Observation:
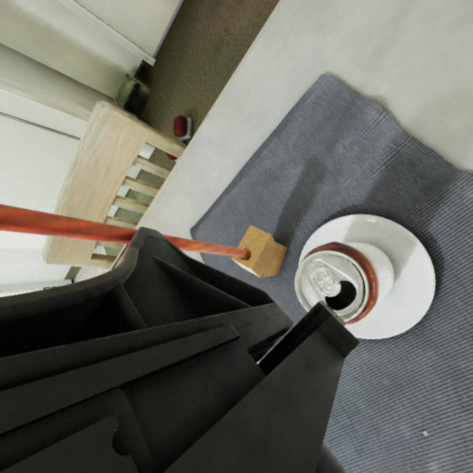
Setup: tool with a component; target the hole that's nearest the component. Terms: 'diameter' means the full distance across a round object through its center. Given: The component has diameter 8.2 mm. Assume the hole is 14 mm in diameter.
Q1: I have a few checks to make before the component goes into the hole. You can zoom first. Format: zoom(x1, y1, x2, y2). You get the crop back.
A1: zoom(200, 220, 300, 320)
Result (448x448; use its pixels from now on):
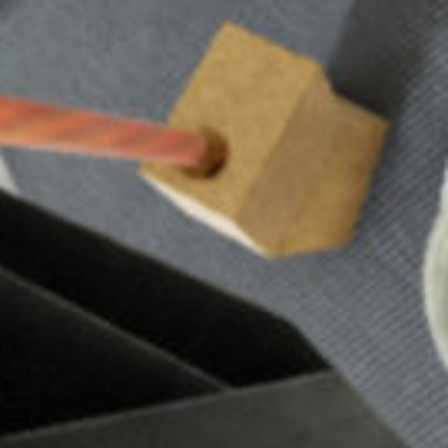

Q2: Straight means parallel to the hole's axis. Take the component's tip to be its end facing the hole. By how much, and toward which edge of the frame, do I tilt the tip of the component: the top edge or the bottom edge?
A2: 11° toward the bottom edge

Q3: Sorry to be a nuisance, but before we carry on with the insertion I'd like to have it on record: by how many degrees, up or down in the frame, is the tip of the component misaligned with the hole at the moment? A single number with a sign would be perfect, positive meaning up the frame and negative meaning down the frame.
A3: +11°

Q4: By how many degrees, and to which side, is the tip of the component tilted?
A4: 8° to the right

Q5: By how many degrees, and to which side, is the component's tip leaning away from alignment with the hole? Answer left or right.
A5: 8 degrees, right

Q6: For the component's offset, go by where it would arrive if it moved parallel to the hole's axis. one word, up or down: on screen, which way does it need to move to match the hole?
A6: up

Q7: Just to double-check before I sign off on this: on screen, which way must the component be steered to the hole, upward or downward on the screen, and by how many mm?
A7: Upward, 2.9 mm
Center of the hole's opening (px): [201, 153]
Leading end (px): [189, 147]
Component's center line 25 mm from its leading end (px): [146, 140]
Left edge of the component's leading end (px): [173, 148]
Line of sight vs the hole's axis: 20°
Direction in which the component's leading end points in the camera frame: [0.40, 0.12, 0.91]
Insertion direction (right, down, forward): [0.27, 0.32, 0.91]
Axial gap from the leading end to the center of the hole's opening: 15.8 mm
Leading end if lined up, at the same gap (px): [185, 135]
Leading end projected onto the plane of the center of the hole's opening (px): [205, 163]
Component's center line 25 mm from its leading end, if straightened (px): [161, 116]
